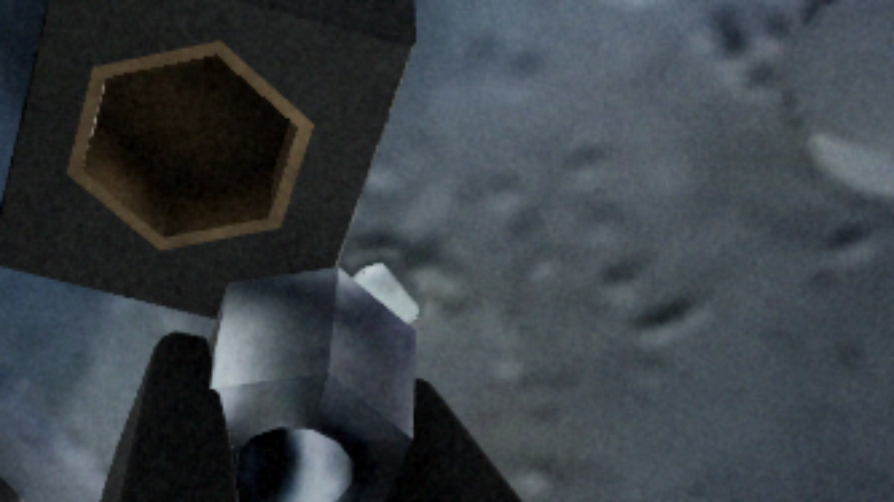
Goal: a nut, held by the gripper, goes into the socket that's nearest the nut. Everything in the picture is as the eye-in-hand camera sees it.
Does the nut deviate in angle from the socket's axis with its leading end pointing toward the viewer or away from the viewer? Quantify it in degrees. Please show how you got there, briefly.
If it were straight, the nut would be seen about 38° from end-on
It's seen about 44° from end-on
Its tail end leans 44 - 38 = 6° away from the viewer, so its leading end points toward the viewer
Final answer: toward, 6 deg
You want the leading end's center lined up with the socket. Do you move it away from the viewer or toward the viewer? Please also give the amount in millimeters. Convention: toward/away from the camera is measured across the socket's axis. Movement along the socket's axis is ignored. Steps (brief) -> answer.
Leading end at (308, 346), socket at (188, 149)
Gap along the axis ≈ 15.1 mm
Pushed straight in, it lands at (314, 234)
Its miss has a component of 69.8 px away from the viewer
Scale that way ≈ 10.1 px/mm
Offset = 69.8 / 10.1 = 6.9 mm
Final answer: toward, 6.9 mm
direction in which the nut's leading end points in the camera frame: [0.08, -0.57, 0.82]
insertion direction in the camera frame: [0.04, -0.48, 0.88]
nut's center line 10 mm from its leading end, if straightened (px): (302, 432)
